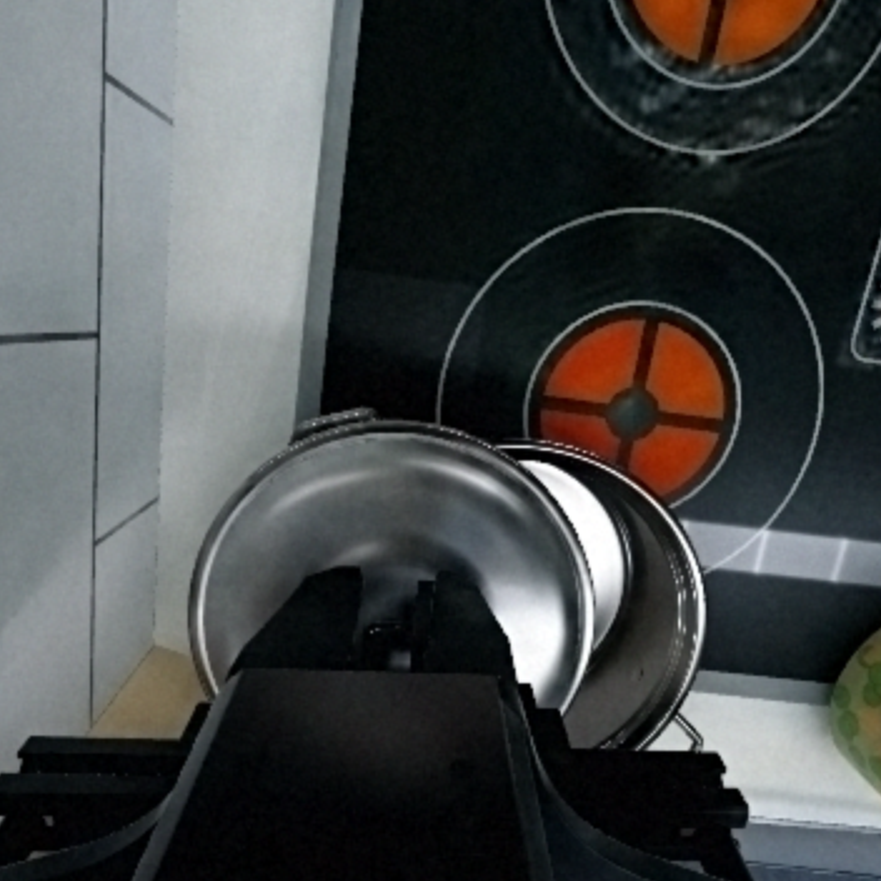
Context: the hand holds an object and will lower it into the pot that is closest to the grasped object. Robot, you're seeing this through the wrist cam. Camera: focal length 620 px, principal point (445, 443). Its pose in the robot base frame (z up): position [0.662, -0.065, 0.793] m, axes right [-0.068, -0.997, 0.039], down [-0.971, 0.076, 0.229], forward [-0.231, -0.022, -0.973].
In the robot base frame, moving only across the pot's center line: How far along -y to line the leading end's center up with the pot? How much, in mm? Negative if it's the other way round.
26.0
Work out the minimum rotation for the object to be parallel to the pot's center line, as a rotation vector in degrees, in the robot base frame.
[0, -6, 0]
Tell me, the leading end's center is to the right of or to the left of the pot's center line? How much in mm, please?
left, 25.8 mm
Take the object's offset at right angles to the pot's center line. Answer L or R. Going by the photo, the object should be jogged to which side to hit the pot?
R
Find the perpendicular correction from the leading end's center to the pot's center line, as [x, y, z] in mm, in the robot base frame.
[-11.9, -26.0, 0.0]
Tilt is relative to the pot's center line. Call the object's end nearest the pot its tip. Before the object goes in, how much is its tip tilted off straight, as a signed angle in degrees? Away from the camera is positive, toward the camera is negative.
+6°
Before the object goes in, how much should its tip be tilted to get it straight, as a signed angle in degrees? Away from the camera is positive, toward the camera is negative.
-6°
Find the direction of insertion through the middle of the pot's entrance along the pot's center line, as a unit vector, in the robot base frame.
[0.00, 0.00, -1.00]
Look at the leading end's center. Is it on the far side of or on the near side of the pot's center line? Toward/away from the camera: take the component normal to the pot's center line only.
near side
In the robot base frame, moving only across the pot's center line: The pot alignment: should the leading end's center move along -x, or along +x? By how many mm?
-x, 11.9 mm
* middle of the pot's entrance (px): (506, 637)
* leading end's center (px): (394, 620)
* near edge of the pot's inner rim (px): (492, 452)
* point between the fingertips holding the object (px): (392, 620)
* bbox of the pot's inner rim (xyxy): [313, 452, 693, 797]
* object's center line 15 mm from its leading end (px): (390, 651)
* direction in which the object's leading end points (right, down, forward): [-0.03, -0.13, 0.99]
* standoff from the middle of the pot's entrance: 8.7 mm
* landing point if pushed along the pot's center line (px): (395, 602)
